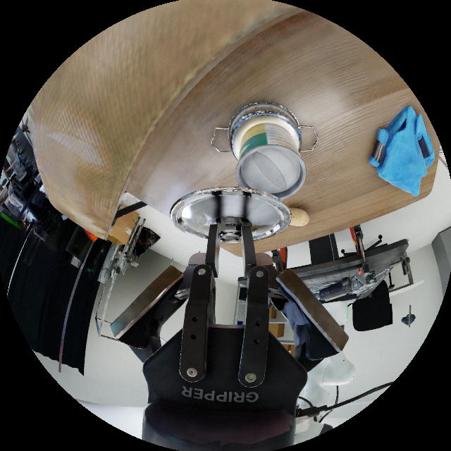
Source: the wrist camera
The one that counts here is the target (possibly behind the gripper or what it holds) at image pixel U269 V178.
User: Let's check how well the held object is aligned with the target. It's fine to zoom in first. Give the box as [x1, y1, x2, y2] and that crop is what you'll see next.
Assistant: [140, 110, 370, 340]
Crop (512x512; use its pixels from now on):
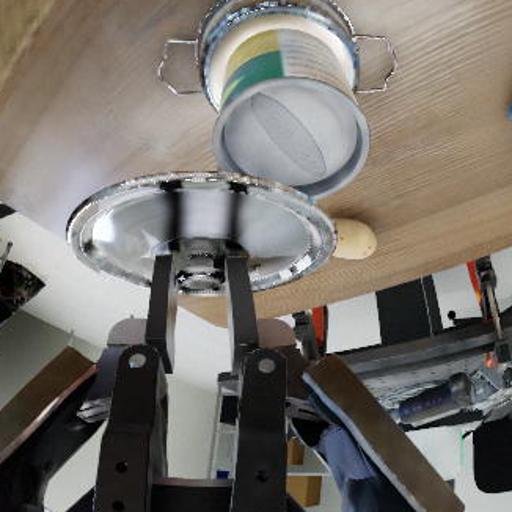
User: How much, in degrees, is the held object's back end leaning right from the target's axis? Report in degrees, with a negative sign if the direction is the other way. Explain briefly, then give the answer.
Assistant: Leading end at (201, 247)
10 mm back along its center line: (201, 272)
If it were straight, that would be at (198, 270)
The difference has a component of 2.5 px right
At about 2.78 px/mm, that's 2.5 / 2.78 = 0.9 mm
Its back end leans asin(0.9 / 10) = 5° that way, so its leading end points left
=> 5
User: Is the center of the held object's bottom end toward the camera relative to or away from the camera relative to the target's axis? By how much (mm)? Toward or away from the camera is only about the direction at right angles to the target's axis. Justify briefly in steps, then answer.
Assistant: Leading end at (201, 247), target at (288, 152)
Gap along the axis ≈ 40.9 mm
Pushed straight on, it lands at (213, 172)
Its miss has a component of 23.5 px away from the camera
Scale that way ≈ 1.76 px/mm
Offset = 23.5 / 1.76 = 13.4 mm
=> away, 13.4 mm
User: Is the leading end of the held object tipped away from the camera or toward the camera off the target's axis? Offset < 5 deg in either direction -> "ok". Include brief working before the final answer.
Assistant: If it were straight, the held object would be seen about 55° from end-on
It's seen about 65° from end-on
Its back end leans 65 - 55 = 10° away from the camera, so its leading end points toward the camera
=> toward
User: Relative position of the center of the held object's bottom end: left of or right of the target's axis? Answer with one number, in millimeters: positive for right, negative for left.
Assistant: -31.7
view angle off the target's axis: 39 deg
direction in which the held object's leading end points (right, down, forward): [0.03, -0.92, 0.39]
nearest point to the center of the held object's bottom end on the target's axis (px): (292, 230)
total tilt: 12 deg
